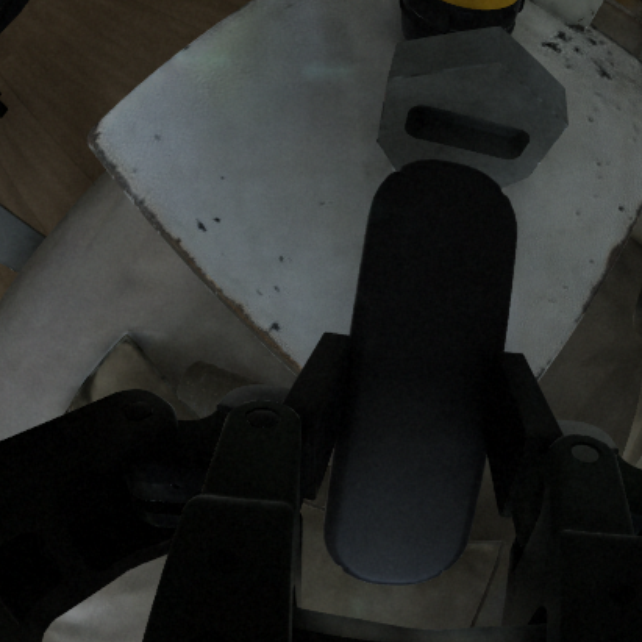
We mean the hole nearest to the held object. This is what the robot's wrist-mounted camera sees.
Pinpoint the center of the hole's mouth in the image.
[467, 133]
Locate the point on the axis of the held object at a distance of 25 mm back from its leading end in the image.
[438, 259]
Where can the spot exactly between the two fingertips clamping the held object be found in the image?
[419, 379]
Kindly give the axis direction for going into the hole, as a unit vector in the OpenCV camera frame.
[0.16, -0.92, 0.36]
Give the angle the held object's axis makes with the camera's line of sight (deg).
69
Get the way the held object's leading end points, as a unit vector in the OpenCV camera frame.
[0.15, -0.98, 0.15]
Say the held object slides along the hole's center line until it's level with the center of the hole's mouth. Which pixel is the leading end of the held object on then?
[457, 101]
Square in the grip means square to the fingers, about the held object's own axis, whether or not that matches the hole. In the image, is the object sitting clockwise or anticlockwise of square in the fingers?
clockwise
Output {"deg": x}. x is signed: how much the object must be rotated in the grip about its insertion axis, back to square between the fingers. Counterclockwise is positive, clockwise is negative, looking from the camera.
{"deg": 10}
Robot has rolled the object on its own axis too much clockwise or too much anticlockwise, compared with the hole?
clockwise
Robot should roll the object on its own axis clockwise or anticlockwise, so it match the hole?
anticlockwise
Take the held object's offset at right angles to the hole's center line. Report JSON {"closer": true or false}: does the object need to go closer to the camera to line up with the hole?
{"closer": false}
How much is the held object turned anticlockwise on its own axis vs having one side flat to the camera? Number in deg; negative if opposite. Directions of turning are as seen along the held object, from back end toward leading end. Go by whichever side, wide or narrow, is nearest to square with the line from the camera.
-14
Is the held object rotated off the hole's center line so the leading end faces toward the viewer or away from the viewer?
Toward
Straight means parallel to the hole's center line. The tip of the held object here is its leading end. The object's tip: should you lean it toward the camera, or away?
away
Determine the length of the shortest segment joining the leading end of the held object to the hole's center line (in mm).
15.2
